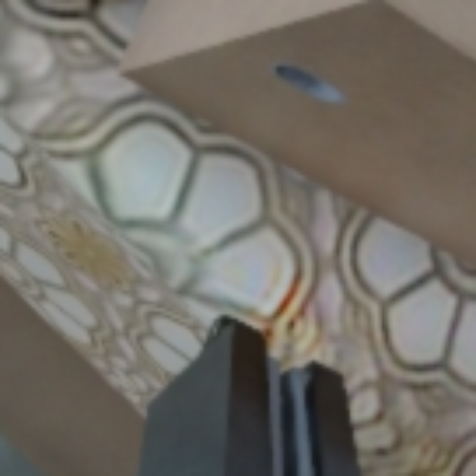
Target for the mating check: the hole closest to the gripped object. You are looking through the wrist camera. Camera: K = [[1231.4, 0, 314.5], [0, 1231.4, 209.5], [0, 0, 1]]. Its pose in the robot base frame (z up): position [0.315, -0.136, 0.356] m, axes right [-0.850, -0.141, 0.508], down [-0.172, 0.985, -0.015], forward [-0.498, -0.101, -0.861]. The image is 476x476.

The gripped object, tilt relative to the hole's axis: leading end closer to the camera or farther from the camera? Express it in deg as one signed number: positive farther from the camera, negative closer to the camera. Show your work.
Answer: If it were straight, the gripped object would be seen about 83° from end-on
It's seen about 83° from end-on
Its rear end leans 83 - 83 = 0°
Final answer: 0
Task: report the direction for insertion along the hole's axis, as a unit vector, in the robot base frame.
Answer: [-0.26, -0.97, 0.00]
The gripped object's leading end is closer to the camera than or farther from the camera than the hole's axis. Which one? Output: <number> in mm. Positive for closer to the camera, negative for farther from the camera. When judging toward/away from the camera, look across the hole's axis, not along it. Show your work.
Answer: Leading end at [243, 322], hole at [308, 83]
Gap along the axis ≈ 28.3 mm
Pushed straight in, it lands at [328, 106]
Its miss has a component of 13.2 px farther from the camera
Scale that way ≈ 2.6 px/mm
Offset = 13.2 / 2.6 = 5.1 mm
Final answer: -5.1
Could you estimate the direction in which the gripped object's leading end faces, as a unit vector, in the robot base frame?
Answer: [-0.28, -0.96, 0.01]
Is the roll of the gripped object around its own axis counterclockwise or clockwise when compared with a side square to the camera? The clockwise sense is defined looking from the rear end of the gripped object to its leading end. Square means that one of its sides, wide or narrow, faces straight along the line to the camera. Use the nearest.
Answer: Clockwise
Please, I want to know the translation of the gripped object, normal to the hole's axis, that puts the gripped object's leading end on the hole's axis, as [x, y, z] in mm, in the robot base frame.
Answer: [5.0, -1.3, 3.1]
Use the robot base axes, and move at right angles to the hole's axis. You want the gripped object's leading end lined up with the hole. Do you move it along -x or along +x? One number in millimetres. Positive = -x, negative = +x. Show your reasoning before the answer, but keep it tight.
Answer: Move right ≈ -3.3 mm, along [-0.87, 0.23, 0.44]
Move farther from the camera ≈ -5.1 mm, along [-0.42, 0.11, -0.90]
x: -3.3 × -0.87 + -5.1 × -0.42 = 5.0 mm
Final answer: -5.0
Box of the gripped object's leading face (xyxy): [216, 310, 268, 334]
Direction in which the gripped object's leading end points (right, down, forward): [0.37, -0.90, 0.23]
